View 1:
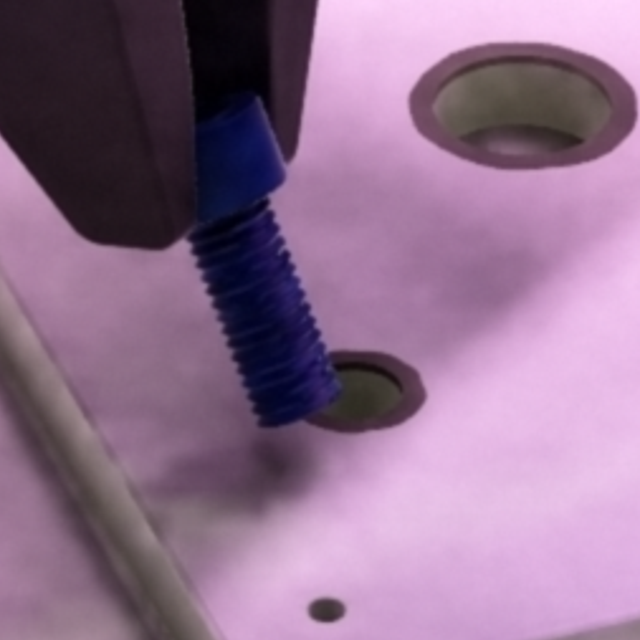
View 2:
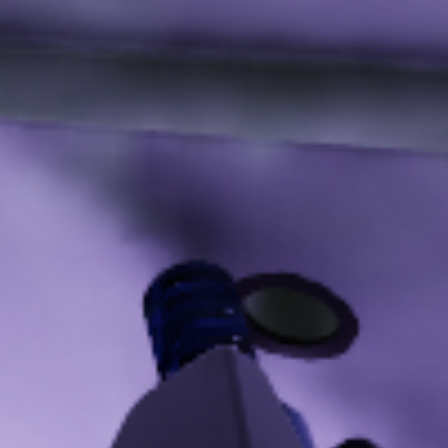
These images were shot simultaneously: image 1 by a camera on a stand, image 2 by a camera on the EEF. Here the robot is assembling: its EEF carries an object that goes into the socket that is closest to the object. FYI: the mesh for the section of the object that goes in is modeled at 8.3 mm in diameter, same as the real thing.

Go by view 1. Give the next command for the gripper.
Tilt the object's back end 21° right and 21° towards the camera, pivoting on its leading end. Move the object 4.8 mm right and 9.1 mm away from the camera. Then push it straight in.
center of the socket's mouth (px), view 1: (353, 390)
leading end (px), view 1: (300, 409)
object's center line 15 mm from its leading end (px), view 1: (241, 255)
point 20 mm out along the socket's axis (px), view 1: (355, 208)
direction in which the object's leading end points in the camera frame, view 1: [0.35, 0.91, 0.21]
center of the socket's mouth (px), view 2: (290, 317)
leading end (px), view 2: (189, 298)
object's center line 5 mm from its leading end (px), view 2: (198, 334)
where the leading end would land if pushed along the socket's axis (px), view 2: (202, 257)
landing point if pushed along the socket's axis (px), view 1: (300, 450)
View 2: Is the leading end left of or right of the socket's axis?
left
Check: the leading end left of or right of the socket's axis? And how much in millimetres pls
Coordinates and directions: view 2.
8.9 mm left
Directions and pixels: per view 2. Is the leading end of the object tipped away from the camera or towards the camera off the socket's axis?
away
